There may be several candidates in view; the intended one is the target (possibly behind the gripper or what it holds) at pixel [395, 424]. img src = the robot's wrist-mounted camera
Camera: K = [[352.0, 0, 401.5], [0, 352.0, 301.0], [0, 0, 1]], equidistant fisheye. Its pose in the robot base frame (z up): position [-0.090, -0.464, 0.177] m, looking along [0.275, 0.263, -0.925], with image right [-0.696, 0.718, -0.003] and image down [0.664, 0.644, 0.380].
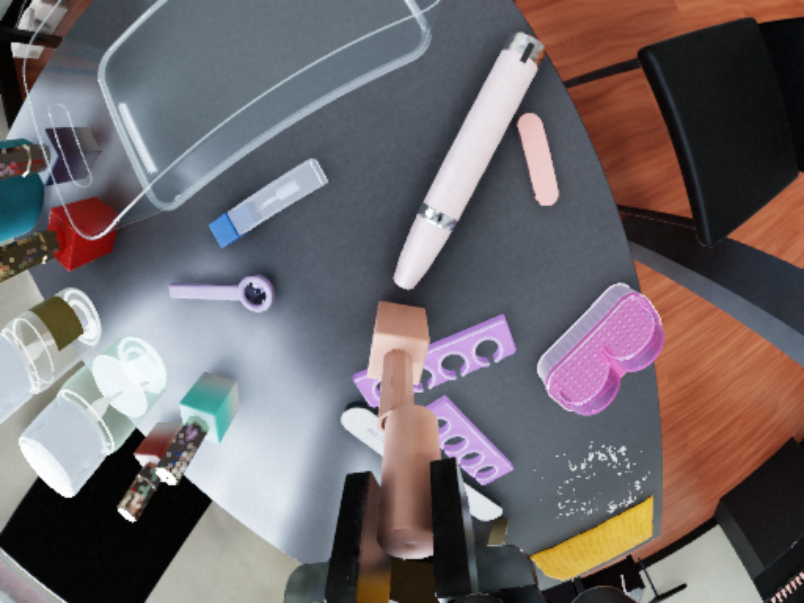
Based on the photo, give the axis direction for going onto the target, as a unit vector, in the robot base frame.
[0.00, 0.00, -1.00]
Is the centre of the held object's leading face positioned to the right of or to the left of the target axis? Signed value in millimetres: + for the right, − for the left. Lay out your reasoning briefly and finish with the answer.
Leading end at [411, 425], target at [395, 424]
Gap along the axis ≈ 4.2 mm
Pushed straight on, it lands at [411, 417]
Its miss has a component of 16.0 px to the right
Scale that way ≈ 2.84 px/mm
Offset = 16.0 / 2.84 = 5.6 mm
Answer: 5.6
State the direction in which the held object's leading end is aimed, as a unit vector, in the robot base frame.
[0.00, 0.03, -1.00]
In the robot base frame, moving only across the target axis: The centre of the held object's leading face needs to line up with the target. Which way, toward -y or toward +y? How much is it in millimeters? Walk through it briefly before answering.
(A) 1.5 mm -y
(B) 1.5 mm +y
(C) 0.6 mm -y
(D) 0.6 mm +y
Move to the right ≈ -5.6 mm, along [-0.70, 0.72, 0.00]
Move further from the camera ≈ 3.6 mm, along [0.72, 0.70, 0.00]
y: -5.6 × 0.72 + 3.6 × 0.7 = -1.5 mm
Answer: A
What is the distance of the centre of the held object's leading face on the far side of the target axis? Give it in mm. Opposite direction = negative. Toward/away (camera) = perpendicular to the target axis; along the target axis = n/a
-3.6
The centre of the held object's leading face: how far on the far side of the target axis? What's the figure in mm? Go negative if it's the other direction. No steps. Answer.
-3.6
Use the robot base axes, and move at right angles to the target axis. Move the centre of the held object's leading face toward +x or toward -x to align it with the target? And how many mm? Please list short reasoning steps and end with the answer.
Move to the right ≈ -5.6 mm, along [-0.70, 0.72, 0.00]
Move further from the camera ≈ 3.6 mm, along [0.72, 0.70, 0.00]
x: -5.6 × -0.7 + 3.6 × 0.72 = 6.5 mm
Answer: +x, 6.5 mm
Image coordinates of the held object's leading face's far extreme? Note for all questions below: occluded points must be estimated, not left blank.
[411, 443]
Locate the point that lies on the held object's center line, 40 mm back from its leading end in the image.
[411, 522]
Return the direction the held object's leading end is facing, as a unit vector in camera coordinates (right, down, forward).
[0.02, -0.36, 0.93]
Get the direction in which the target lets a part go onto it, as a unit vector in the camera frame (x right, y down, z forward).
[0.00, -0.38, 0.92]
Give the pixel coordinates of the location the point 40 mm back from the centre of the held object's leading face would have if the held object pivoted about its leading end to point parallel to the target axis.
[414, 524]
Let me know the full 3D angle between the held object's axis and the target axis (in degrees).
2°
